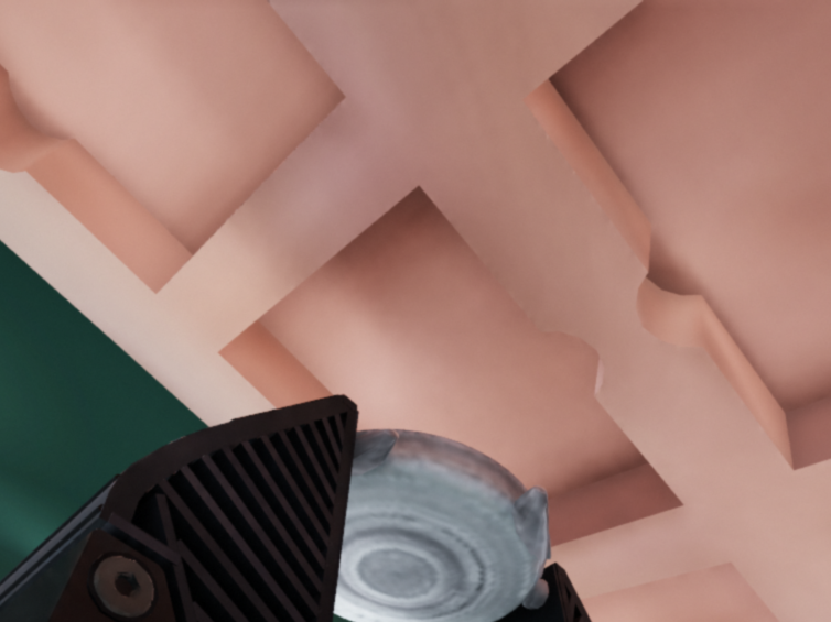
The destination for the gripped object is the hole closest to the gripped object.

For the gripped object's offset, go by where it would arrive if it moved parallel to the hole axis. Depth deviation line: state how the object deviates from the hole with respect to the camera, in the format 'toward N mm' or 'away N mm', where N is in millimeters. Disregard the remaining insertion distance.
toward 13 mm
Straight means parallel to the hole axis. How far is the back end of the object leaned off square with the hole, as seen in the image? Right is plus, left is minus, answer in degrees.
7°
